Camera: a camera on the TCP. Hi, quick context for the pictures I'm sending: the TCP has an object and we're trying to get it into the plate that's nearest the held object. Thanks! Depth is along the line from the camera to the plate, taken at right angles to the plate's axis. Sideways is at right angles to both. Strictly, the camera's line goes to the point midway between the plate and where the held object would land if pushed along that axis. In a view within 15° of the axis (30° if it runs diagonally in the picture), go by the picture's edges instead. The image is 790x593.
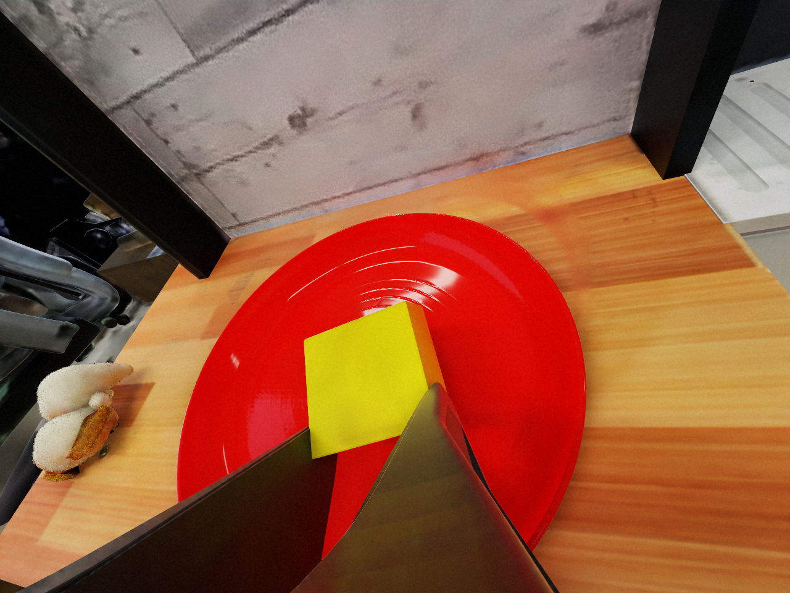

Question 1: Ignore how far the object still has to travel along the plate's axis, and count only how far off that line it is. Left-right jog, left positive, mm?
6.9 mm
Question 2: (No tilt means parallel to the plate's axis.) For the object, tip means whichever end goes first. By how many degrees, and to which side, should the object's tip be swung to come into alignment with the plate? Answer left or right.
9 degrees, left
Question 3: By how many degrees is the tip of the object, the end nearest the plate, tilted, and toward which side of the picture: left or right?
9° to the right
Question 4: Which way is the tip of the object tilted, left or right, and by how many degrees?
Right, 9 degrees
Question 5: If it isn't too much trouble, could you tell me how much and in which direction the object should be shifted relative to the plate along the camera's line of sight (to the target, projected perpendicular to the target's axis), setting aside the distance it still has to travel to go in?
23.1 mm away from the camera
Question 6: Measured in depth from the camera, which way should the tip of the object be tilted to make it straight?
Toward the camera
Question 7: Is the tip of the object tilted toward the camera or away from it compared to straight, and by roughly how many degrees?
Away from the camera, 7°
